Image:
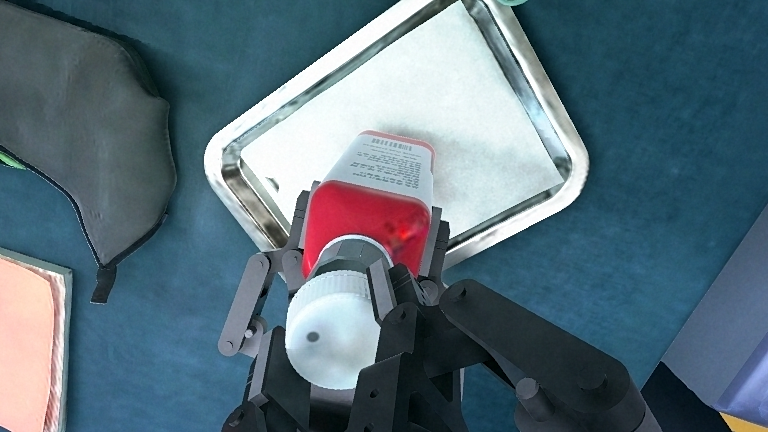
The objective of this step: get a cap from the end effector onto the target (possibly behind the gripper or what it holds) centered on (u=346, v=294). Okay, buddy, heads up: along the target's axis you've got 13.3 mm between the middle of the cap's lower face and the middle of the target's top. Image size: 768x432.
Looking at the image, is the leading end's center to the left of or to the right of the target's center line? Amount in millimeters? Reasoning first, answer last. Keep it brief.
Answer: Leading end at (341, 316), target at (346, 294)
Gap along the axis ≈ 13.3 mm
Pushed straight on, it lands at (347, 298)
Its miss has a component of 2.4 px right
Scale that way ≈ 2.46 px/mm
Offset = 2.4 / 2.46 = 1.0 mm
Answer: Right, 1.0 mm
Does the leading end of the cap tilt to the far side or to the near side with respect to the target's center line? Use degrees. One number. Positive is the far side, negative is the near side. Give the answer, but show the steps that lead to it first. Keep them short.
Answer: Leading end at (341, 316)
10 mm back along its center line: (343, 332)
If it were straight, that would be at (336, 332)
The difference has a component of 1.9 px to the near side
At about 2.26 px/mm, that's 1.9 / 2.26 = 0.8 mm
Its tail end leans asin(0.8 / 10) = 5° that way, so its leading end points to the far side
Answer: 5
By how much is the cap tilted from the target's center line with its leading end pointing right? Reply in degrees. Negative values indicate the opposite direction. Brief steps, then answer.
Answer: Leading end at (341, 316)
10 mm back along its center line: (343, 332)
If it were straight, that would be at (336, 332)
The difference has a component of 6.2 px right
At about 2.75 px/mm, that's 6.2 / 2.75 = 2.3 mm
Its tail end leans asin(2.3 / 10) = 13° that way, so its leading end points left
Answer: -13
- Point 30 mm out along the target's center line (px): (331, 339)
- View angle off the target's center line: 33°
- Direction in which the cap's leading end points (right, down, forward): [-0.13, -0.36, 0.92]
